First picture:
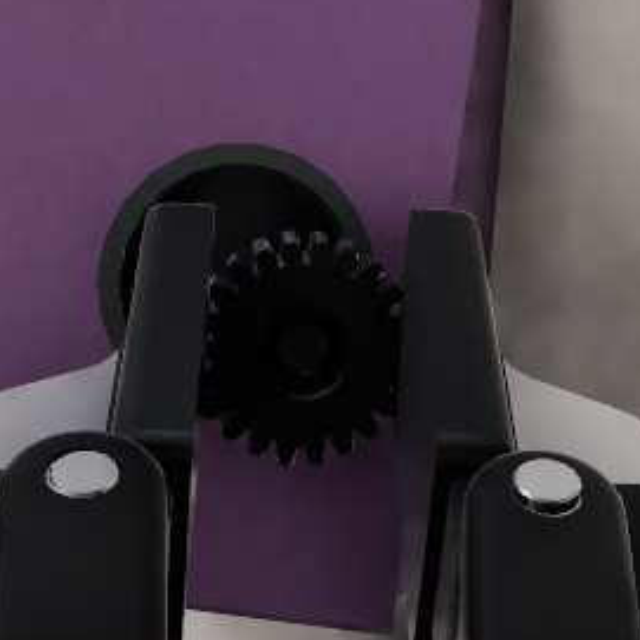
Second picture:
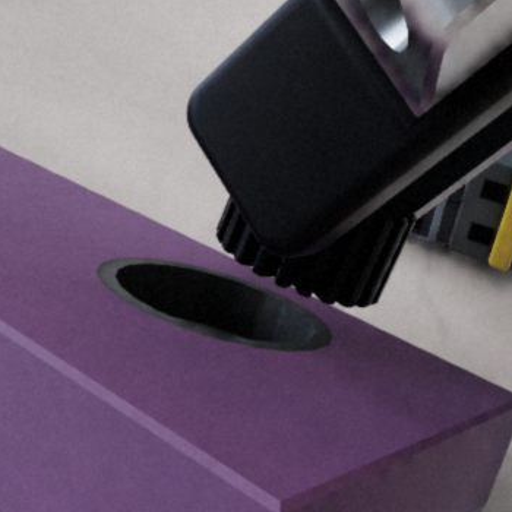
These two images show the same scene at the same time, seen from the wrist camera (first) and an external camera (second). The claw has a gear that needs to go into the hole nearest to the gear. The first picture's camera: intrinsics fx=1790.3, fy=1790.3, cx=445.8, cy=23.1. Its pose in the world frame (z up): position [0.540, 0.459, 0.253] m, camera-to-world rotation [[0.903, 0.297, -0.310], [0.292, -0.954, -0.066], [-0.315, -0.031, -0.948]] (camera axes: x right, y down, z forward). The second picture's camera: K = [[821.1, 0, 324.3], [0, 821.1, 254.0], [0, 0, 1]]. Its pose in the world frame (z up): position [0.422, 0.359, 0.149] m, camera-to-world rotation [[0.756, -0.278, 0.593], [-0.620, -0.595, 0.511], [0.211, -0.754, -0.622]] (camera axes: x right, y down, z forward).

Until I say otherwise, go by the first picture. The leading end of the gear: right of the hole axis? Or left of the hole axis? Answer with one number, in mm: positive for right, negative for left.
6.1

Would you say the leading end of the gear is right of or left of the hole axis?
right

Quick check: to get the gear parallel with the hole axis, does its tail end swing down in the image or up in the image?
up

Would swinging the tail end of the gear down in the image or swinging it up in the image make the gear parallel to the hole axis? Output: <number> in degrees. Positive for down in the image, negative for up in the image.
-7

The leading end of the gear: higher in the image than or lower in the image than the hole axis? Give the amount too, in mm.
5.9 mm lower

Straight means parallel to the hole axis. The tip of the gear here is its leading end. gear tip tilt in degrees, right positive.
3
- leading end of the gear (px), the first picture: (300, 337)
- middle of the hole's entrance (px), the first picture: (238, 280)
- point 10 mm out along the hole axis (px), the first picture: (242, 277)
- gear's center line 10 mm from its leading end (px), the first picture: (303, 349)
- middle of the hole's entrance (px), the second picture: (217, 300)
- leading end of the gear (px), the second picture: (297, 266)
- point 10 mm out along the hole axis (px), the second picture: (242, 222)
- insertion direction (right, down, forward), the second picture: [-0.31, 0.93, 0.17]
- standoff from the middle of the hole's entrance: 6.4 mm
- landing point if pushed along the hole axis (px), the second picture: (281, 313)
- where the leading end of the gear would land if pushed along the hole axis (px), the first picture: (295, 337)

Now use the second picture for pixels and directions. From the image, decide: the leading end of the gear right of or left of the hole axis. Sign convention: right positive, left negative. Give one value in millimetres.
7.9

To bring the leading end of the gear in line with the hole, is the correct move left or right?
left
